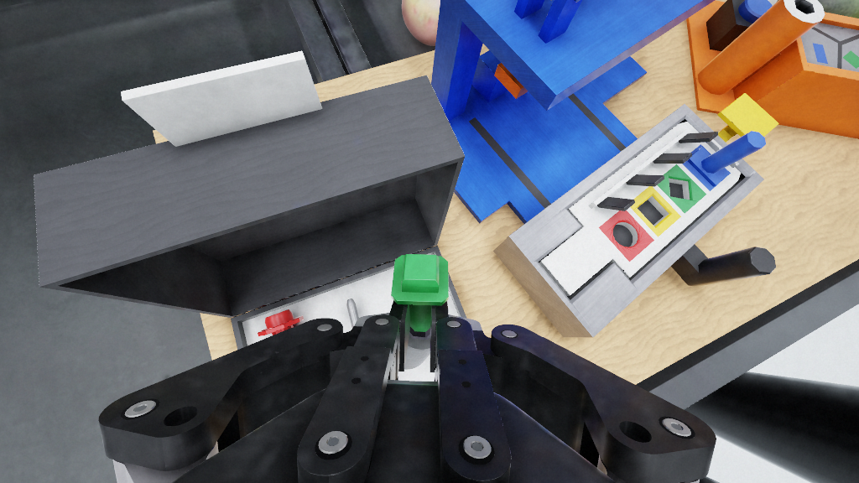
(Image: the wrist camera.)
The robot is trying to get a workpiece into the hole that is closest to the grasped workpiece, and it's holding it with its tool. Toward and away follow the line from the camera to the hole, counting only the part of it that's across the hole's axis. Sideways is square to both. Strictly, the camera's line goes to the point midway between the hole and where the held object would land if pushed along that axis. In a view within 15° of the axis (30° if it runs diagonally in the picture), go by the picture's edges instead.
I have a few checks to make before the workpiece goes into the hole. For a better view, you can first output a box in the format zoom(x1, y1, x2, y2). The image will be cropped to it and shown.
zoom(370, 260, 470, 360)
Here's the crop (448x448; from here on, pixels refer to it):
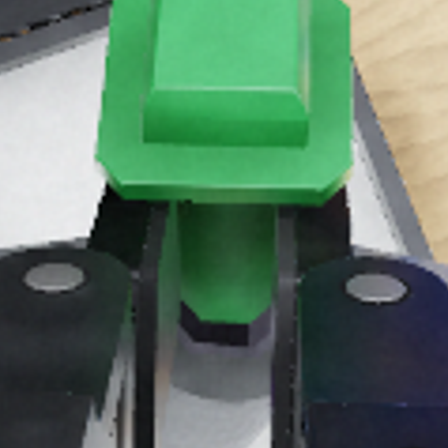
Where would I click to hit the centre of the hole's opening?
(227, 275)
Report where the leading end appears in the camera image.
(229, 269)
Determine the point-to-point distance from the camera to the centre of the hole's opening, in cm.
17.4 cm
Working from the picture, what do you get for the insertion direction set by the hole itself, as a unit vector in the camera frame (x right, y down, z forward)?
[-0.21, 0.53, 0.82]
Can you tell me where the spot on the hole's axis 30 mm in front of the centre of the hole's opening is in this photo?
(284, 176)
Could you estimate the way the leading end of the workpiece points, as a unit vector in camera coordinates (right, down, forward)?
[-0.02, 0.65, 0.76]
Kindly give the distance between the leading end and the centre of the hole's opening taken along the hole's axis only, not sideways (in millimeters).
2.5
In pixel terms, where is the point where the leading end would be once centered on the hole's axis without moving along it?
(231, 268)
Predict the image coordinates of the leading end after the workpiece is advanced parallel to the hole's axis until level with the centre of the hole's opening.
(225, 276)
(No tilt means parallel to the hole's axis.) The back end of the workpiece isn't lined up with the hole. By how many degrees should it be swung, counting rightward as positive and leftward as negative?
+13°
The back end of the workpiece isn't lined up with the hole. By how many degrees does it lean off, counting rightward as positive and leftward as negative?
-13°
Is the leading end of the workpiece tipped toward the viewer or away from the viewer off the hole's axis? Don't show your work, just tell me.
toward
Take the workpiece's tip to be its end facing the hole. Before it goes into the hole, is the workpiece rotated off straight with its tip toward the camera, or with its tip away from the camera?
It's rotated with its tip toward the camera.
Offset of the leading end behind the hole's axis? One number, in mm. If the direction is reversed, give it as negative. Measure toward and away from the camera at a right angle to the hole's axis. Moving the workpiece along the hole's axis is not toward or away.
-0.3
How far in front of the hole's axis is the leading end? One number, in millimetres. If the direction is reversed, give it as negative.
+0.3
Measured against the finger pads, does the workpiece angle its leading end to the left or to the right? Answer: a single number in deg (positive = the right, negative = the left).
0
